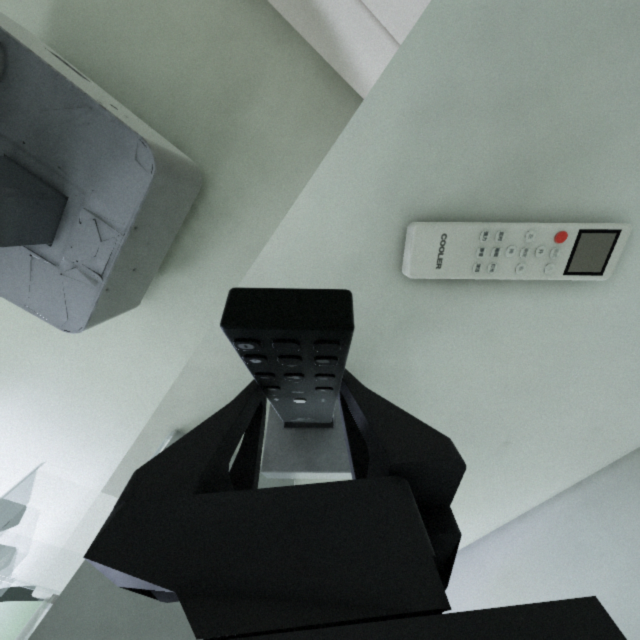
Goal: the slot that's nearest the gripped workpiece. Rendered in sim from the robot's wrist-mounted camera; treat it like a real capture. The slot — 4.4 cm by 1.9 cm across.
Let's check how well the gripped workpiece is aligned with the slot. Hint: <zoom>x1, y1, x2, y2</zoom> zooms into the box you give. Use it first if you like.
<zoom>230, 270, 420, 460</zoom>
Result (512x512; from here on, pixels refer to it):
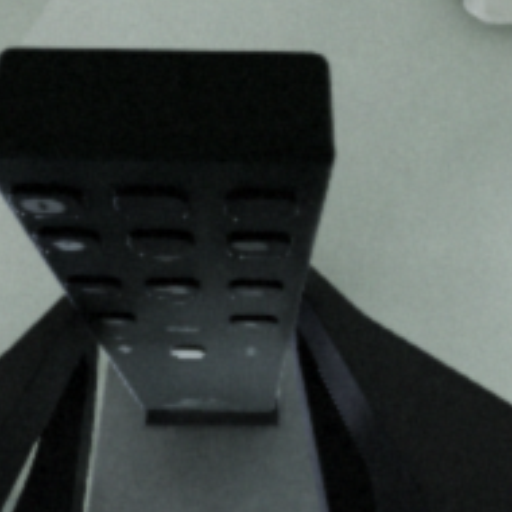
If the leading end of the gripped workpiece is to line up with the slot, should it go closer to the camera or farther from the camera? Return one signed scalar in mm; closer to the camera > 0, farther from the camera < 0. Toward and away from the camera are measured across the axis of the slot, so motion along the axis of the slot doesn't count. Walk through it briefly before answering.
Leading end at (208, 385), slot at (210, 394)
Gap along the axis ≈ 9.0 mm
Pushed straight in, it lands at (210, 395)
Its miss has a component of 1.0 px closer to the camera
Scale that way ≈ 3.2 px/mm
Offset = 1.0 / 3.2 = 0.3 mm
=> -0.3
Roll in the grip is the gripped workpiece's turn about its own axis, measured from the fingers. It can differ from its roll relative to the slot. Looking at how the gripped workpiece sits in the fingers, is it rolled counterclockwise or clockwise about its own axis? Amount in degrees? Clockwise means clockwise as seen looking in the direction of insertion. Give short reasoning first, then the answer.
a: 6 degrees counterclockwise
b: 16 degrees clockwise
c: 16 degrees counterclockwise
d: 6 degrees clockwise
Across its leading end, its midline runs from (143, 384) to (273, 386)
Square in the fingers, that would run from (143, 390) to (272, 380)
So it's rolled about 6° clockwise
=> d
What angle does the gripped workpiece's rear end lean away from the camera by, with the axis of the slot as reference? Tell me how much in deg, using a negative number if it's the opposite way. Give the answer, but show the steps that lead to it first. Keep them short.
Leading end at (208, 385)
50 mm back along its center line: (200, 341)
If it were straight, that would be at (195, 314)
The difference has a component of 26.7 px closer to the camera
At about 3.86 px/mm, that's 26.7 / 3.86 = 6.9 mm
Its rear end leans asin(6.9 / 50) = 8° that way, so its leading end points farther from the camera
=> -8
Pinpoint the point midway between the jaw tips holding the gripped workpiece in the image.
(191, 291)
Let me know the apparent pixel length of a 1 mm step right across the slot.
3.2
